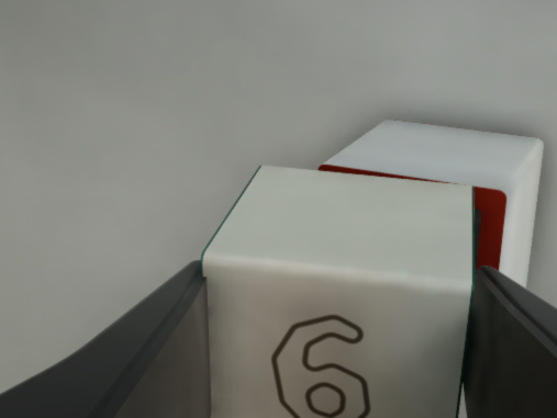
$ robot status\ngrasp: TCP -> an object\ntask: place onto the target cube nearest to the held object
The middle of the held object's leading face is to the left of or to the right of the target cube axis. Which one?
Left

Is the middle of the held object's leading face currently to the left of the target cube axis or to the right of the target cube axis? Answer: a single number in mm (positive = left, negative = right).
4.0

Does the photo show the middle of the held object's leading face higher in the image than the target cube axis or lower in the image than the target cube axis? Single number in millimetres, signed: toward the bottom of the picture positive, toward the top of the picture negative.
-2.7

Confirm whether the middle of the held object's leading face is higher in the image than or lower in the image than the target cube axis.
Higher

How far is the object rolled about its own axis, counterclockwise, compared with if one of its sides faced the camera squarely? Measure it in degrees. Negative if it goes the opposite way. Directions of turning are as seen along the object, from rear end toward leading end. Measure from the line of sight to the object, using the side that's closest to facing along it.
10.4

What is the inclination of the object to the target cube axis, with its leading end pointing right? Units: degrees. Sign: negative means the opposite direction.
-13.9

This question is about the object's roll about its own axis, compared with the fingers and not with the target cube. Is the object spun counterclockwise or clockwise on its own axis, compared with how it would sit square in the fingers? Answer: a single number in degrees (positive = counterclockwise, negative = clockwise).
-0.3

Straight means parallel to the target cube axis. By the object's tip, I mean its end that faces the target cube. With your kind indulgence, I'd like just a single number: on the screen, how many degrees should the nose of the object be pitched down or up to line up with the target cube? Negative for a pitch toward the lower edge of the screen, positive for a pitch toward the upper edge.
-3.5°

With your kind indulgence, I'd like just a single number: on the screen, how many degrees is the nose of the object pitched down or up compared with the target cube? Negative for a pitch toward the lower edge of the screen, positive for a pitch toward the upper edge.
+3.5°

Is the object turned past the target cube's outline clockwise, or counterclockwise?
clockwise

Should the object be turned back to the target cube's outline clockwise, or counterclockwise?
counterclockwise

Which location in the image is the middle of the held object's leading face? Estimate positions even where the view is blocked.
[361, 265]

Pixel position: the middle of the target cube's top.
[402, 267]

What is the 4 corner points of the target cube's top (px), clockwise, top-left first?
[316, 162], [508, 190], [488, 370], [313, 331]

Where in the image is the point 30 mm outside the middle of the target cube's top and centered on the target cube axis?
[327, 357]

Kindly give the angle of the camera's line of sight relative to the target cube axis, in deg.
29.3 degrees

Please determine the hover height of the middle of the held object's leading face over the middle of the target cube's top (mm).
7.6 mm

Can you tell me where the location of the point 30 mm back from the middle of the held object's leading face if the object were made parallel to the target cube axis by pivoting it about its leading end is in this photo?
[270, 360]

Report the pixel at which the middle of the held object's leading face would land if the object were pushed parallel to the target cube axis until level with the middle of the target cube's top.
[378, 247]

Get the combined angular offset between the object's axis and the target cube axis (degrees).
14.3 degrees
